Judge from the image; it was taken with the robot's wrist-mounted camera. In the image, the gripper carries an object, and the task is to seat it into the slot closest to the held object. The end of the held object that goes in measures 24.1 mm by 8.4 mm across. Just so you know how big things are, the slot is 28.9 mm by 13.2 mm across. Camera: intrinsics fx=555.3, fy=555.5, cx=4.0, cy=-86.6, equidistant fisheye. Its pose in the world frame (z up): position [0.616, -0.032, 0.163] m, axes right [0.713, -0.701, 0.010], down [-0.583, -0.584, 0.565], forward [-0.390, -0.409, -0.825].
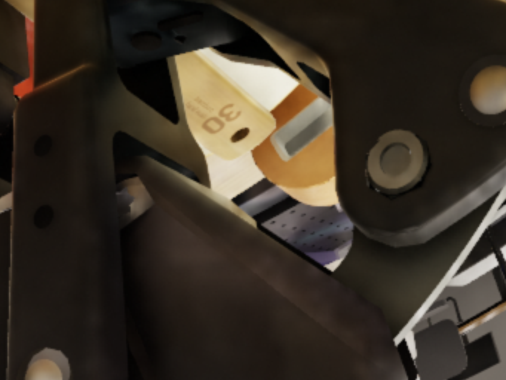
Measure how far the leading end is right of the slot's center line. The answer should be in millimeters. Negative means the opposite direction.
-18.5
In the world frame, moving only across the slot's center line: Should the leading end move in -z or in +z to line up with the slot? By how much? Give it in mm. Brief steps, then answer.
Move right ≈ 18.5 mm, along [1.00, -0.02, 0.01]
Move down in the image ≈ -4.9 mm, along [-0.01, 0.00, 1.00]
z: 18.5 × 0.01 + -4.9 × 1.0 = -4.7 mm
So: -z, 4.7 mm
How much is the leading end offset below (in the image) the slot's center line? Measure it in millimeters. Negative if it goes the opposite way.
+4.9
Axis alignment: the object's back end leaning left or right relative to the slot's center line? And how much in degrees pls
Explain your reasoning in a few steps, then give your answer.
Leading end at x=252, y=140
50 mm back along its center line: x=193, y=91
If it were straight, that would be at x=192, y=89
The difference has a component of 1.1 px right
At about 3.06 px/mm, that's 1.1 / 3.06 = 0.4 mm
Its back end leans asin(0.4 / 50) = 0° that way
So: 0 deg
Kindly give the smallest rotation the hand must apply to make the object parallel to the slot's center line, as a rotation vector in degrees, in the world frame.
[-1, 0, 0]
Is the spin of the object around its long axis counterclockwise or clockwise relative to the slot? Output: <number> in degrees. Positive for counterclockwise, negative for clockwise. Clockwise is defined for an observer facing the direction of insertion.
0
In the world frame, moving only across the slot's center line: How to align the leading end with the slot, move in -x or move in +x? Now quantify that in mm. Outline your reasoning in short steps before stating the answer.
Move right ≈ 18.5 mm, along [1.00, -0.02, 0.01]
Move down in the image ≈ -4.9 mm, along [-0.01, 0.00, 1.00]
x: 18.5 × 1.0 + -4.9 × -0.01 = 18.5 mm
So: +x, 18.5 mm
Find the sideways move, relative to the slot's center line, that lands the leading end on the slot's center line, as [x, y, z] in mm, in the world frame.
[18.5, -0.4, -4.7]
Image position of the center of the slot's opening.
x=307, y=125
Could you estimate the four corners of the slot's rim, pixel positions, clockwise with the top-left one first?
x=272, y=136, x=327, y=91, x=344, y=113, x=287, y=159
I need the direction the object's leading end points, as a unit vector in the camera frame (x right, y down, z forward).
[0.68, 0.59, 0.44]
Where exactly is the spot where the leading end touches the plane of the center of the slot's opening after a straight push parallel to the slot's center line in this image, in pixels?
x=272, y=156
